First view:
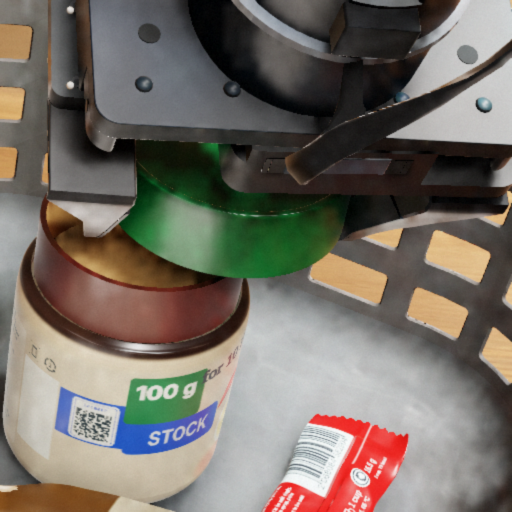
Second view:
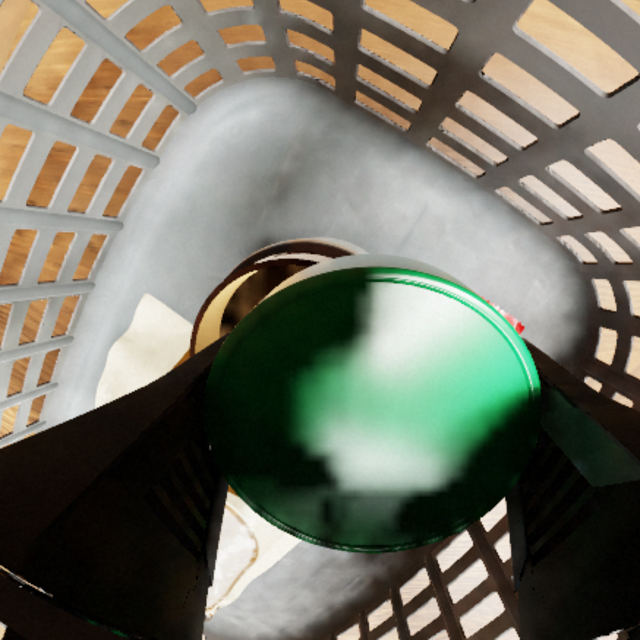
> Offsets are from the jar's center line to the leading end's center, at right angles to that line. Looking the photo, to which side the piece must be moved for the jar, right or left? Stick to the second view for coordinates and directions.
Left
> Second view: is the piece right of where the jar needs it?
yes
